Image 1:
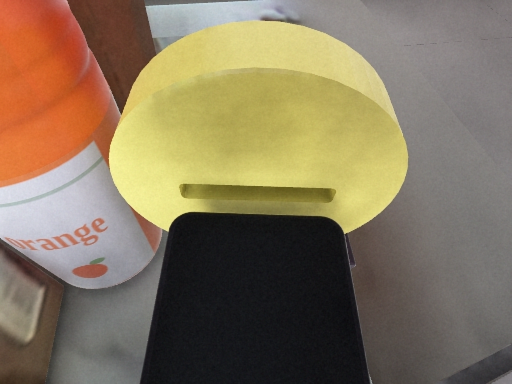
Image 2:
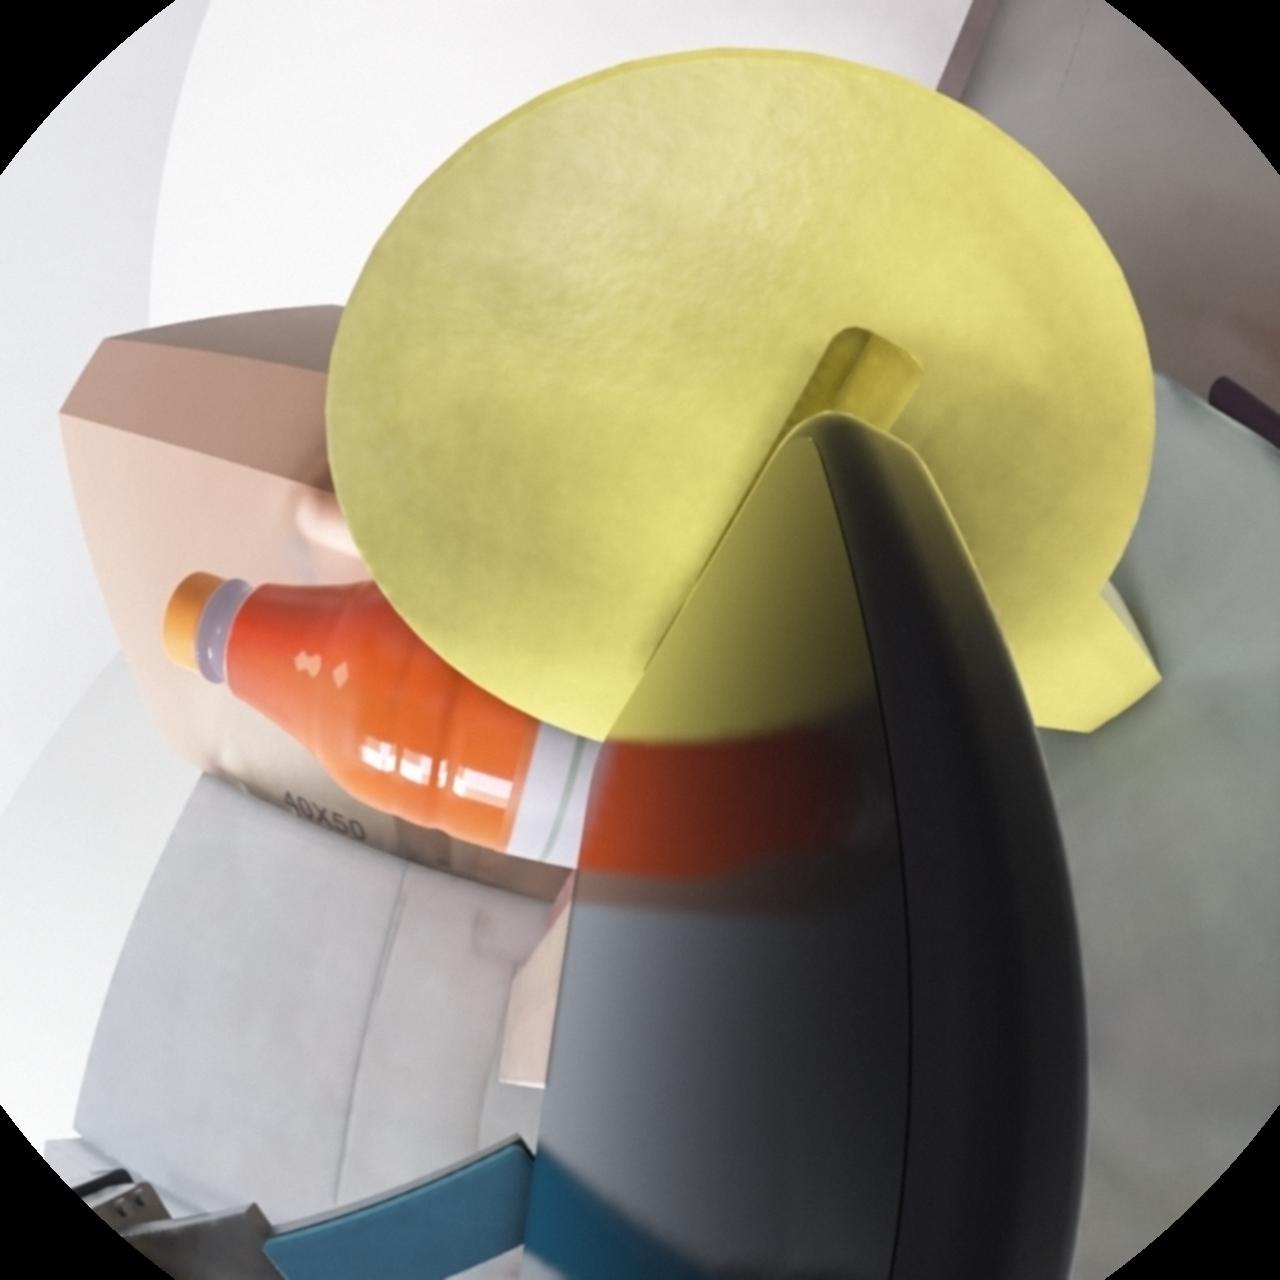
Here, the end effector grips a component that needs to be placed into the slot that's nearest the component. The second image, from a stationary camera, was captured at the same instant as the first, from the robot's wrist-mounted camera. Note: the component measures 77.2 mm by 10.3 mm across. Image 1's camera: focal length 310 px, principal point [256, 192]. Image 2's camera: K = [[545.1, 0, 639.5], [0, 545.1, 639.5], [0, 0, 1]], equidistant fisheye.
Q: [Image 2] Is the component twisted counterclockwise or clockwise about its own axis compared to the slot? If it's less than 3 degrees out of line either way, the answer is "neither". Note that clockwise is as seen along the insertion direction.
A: neither
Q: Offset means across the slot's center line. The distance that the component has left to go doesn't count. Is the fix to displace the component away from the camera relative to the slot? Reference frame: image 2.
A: Yes
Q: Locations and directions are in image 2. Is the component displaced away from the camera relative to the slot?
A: No
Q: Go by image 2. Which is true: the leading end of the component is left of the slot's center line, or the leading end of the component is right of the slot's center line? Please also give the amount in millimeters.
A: 8 mm left
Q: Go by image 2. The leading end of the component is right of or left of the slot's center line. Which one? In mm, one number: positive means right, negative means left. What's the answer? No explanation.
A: -8
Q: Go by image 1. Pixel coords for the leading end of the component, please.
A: [257, 217]
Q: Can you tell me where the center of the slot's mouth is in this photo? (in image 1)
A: [257, 193]
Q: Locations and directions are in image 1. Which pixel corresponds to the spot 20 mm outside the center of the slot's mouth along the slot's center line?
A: [257, 227]
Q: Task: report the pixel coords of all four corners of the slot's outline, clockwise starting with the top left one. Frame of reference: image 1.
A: [177, 183], [337, 188], [331, 203], [182, 198]
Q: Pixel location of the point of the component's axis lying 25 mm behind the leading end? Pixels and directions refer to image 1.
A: [257, 269]
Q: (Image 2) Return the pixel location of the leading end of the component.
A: [701, 636]
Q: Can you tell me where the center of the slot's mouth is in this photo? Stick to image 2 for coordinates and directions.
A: [754, 556]
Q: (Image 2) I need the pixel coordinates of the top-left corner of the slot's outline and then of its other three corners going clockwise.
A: [843, 316], [932, 365], [698, 694], [638, 678]
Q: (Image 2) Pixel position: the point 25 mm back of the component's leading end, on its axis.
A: [693, 813]
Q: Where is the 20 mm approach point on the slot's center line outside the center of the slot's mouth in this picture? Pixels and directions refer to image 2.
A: [761, 655]
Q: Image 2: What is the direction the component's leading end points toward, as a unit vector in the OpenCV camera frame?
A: [0.10, -0.77, 0.63]
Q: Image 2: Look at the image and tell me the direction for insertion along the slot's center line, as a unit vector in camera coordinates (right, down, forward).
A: [0.10, -0.77, 0.63]
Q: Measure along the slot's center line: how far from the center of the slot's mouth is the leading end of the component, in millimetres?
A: 19 mm
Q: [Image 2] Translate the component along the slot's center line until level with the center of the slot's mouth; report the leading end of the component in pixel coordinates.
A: [703, 542]
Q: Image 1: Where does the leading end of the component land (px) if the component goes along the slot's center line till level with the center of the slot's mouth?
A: [257, 183]
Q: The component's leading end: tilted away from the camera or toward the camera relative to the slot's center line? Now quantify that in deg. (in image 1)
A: 0 degrees
